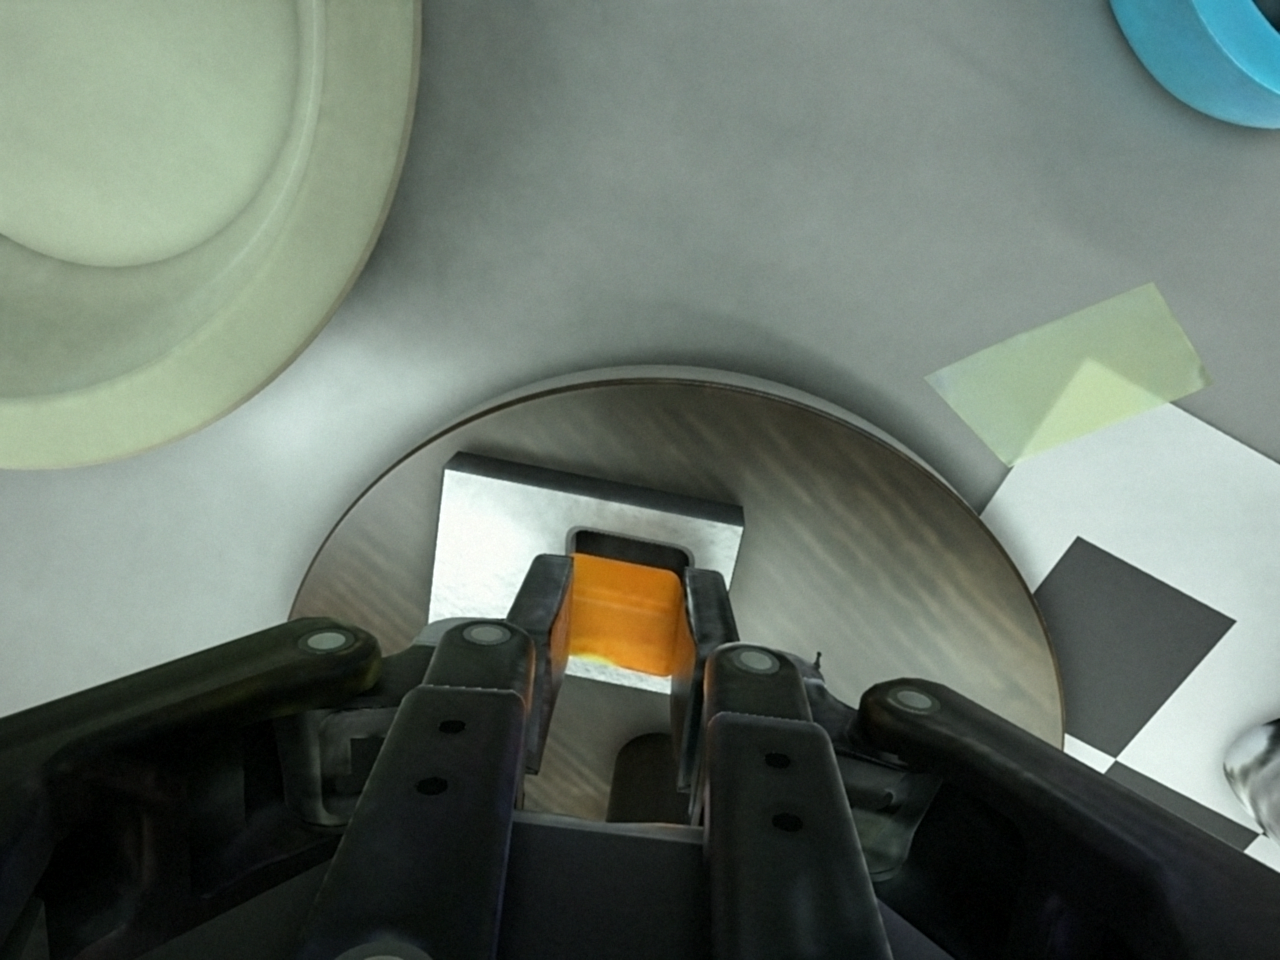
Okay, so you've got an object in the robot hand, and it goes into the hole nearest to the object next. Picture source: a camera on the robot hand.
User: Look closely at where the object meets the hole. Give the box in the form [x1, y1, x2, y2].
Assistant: [530, 460, 750, 680]
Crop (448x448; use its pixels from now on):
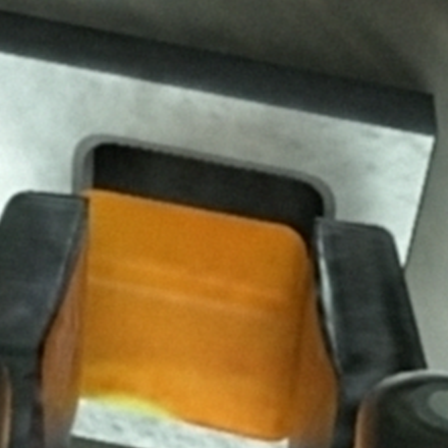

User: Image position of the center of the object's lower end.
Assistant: [189, 274]

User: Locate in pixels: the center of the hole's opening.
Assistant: [200, 248]

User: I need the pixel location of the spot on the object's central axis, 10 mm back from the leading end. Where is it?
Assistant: [173, 341]

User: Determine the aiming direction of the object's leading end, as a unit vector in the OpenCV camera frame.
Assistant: [0.12, -0.45, 0.89]

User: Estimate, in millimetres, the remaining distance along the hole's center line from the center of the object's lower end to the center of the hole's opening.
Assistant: 4.7 mm

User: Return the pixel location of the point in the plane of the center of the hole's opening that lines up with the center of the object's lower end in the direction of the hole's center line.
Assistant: [194, 252]

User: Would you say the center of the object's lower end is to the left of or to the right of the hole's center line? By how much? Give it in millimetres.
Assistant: Left, 0.5 mm

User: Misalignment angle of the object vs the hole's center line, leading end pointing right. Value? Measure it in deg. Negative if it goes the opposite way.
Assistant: 1

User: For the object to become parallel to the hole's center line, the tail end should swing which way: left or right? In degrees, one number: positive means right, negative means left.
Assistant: 1

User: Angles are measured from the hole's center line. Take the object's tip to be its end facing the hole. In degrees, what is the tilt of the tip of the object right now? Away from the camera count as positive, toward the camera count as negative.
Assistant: -9°

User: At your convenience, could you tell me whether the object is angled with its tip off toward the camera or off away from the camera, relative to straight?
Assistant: Toward

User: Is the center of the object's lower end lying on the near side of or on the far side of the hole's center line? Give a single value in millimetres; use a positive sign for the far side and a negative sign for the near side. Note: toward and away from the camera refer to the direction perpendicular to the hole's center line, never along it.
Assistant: 0.5
